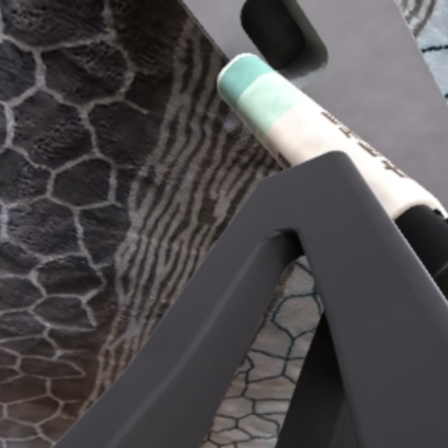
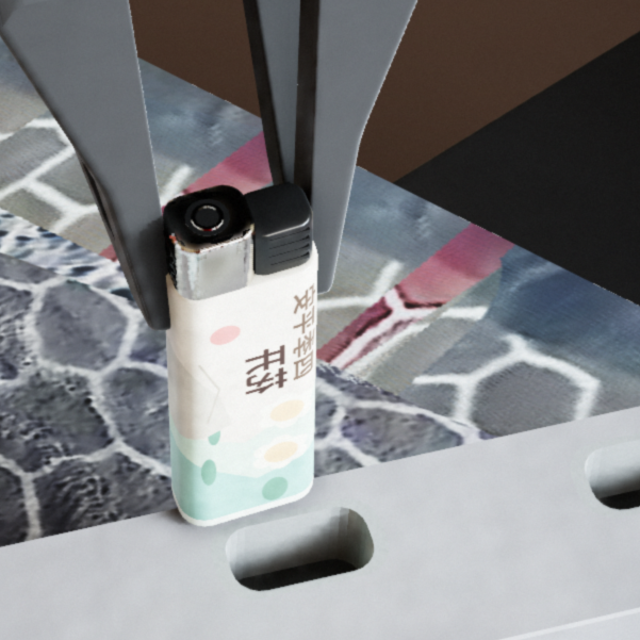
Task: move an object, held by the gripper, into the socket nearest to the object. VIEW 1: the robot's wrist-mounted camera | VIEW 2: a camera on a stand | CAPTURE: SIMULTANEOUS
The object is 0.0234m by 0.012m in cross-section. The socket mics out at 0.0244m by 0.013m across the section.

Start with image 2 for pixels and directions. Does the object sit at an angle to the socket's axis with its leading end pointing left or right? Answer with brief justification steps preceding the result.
Leading end at (242, 486)
50 mm back along its center line: (241, 321)
If it were straight, that would be at (253, 306)
The difference has a component of 10.7 px left
At about 6.38 px/mm, that's 10.7 / 6.38 = 1.7 mm
Its back end leans asin(1.7 / 50) = 2° that way, so its leading end points right
Final answer: Right
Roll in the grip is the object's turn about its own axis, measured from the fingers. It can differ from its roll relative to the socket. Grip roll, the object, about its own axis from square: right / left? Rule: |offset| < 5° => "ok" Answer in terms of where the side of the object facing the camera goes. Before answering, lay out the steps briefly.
Across its leading end, its midline runs from (176, 505) to (308, 466)
Square in the fingers, that would run from (175, 502) to (309, 469)
So it's rolled about 3° right
Final answer: ok
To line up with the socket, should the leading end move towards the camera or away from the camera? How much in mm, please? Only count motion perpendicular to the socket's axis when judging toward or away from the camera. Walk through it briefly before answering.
Image 2: leading end at (242, 486), socket at (299, 548)
Image 1: leading end at (259, 99), socket at (286, 38)
Let g be the gap along the axis, d the offset away from image 2's camera, and s the offset to the right in image 2
s ≈ -10.2 mm
In image 2 it looks 9.6 mm out along the axis: 0.55 g + 0.83 d + 0.01 s = 9.6
In image 1 it looks 2.2 mm out along the axis: 0.38 g - 0.57 d - 0.73 s = 2.2
Solving: g = 1.9 mm, d = 10.5 mm
Final answer: 10.5 mm towards
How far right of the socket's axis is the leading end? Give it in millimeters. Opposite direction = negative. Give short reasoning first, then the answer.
Leading end at (242, 486), socket at (299, 548)
Gap along the axis ≈ 1.9 mm
Pushed straight in, it lands at (242, 492)
Its miss has a component of 61.3 px left
Scale that way ≈ 6.0 px/mm
Offset = 61.3 / 6.0 = 10.2 mm
Final answer: -10.2
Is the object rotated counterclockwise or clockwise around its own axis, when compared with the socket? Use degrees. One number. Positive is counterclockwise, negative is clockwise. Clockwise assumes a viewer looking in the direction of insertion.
+3
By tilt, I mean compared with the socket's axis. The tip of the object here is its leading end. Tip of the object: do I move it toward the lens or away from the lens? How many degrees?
Toward the lens, 3°
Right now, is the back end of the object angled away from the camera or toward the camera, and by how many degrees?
Toward the camera, 3 degrees
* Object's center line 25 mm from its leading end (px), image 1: (301, 140)
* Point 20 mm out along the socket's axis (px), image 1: (318, 61)
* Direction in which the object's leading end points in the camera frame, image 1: [-0.37, -0.52, 0.77]
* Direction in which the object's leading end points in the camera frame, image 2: [0.01, 0.55, 0.83]
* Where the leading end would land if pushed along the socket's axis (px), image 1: (256, 96)
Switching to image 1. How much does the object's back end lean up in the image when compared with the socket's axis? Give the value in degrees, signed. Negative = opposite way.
-1
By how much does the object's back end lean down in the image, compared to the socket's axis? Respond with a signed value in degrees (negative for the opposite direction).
+1
